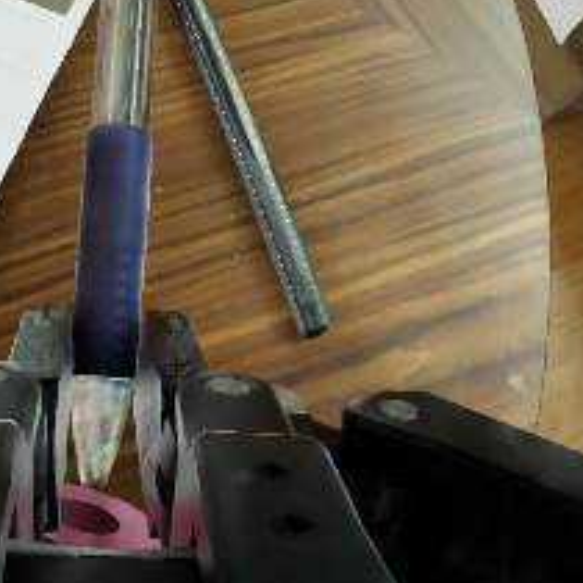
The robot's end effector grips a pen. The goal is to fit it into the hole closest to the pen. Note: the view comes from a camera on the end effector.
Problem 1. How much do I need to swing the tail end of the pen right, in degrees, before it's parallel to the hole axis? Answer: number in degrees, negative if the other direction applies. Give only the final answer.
13

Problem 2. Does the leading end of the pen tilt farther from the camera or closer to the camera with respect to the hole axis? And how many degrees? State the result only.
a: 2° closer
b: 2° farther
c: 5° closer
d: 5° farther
c

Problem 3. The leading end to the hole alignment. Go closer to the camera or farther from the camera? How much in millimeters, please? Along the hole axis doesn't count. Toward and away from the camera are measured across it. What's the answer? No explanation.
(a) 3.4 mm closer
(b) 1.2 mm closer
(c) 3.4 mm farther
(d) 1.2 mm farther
a

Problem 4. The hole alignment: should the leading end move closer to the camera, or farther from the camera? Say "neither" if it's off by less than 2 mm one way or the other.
Closer
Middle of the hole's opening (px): (83, 516)
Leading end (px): (93, 487)
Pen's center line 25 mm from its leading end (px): (104, 335)
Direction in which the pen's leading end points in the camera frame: [-0.07, 1.00, 0.02]
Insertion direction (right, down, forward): [-0.28, 0.95, 0.13]
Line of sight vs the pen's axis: 76°
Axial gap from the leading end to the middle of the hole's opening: 4.0 mm
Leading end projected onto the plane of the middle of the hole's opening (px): (86, 509)
